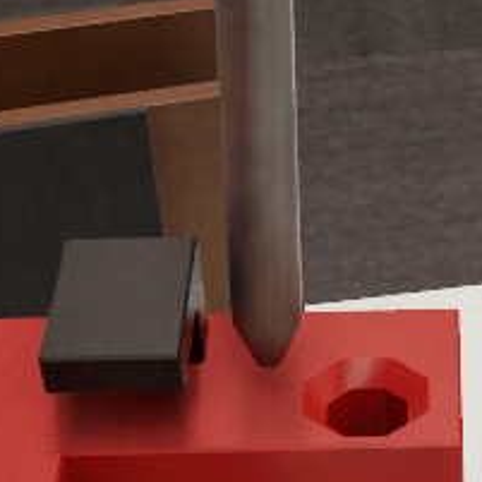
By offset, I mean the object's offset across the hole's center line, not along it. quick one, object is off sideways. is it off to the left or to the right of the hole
to the left
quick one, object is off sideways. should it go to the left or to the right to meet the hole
to the right
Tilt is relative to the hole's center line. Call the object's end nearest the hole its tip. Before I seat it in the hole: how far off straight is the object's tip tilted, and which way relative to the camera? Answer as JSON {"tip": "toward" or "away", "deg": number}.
{"tip": "toward", "deg": 3}
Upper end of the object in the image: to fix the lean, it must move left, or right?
left
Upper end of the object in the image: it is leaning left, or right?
right
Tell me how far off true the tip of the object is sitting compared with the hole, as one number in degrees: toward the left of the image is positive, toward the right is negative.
3°
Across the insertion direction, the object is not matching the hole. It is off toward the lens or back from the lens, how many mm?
Back from the lens, 4 mm.
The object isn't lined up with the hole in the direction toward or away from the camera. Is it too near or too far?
Too far
